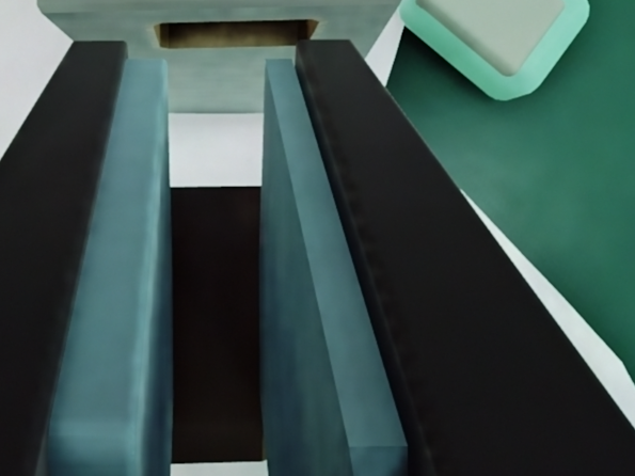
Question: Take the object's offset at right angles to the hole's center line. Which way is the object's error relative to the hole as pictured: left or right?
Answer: Left
